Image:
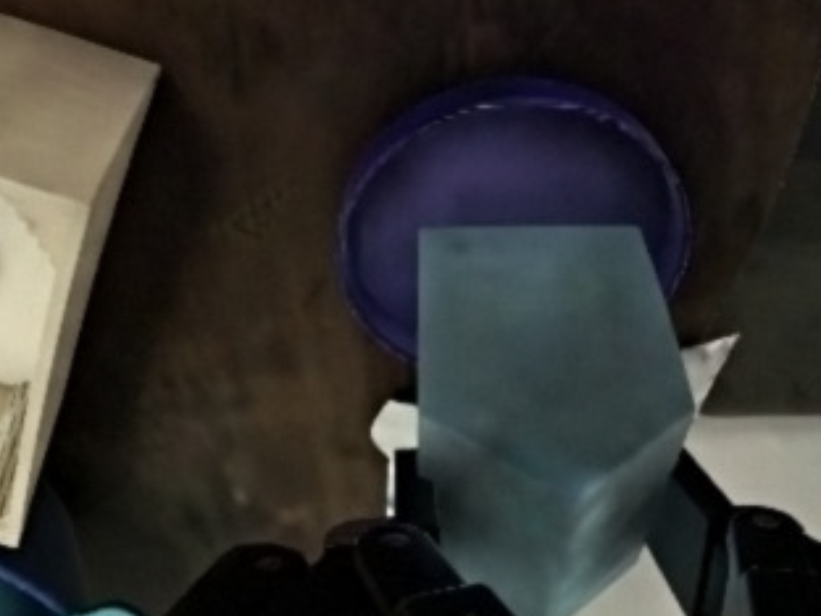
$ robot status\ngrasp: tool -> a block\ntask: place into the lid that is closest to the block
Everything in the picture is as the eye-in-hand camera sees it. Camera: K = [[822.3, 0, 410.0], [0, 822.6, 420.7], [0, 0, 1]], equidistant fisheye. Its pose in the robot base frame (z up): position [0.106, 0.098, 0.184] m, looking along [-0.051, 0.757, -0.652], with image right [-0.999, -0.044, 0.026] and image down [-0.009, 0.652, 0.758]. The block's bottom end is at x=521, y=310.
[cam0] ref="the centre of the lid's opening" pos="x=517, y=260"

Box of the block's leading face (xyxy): [418, 223, 639, 385]
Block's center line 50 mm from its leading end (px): x=550, y=481
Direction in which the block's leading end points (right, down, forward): [-0.03, -0.76, 0.65]
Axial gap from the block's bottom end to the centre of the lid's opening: 0.024 m
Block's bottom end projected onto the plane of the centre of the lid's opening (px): x=509, y=247

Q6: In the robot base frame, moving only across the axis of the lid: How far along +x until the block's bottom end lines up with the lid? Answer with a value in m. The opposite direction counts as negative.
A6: -0.003

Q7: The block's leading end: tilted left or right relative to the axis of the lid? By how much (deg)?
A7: 0 deg

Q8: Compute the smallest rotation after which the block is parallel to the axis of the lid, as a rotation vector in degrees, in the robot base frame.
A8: [0, 0, 0]

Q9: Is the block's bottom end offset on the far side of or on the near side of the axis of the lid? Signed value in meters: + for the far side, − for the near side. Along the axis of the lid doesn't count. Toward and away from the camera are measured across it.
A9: -0.005

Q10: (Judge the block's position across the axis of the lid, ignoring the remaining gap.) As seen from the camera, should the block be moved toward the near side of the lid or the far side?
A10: far

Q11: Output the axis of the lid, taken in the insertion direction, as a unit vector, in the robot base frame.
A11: [0.00, 0.00, -1.00]
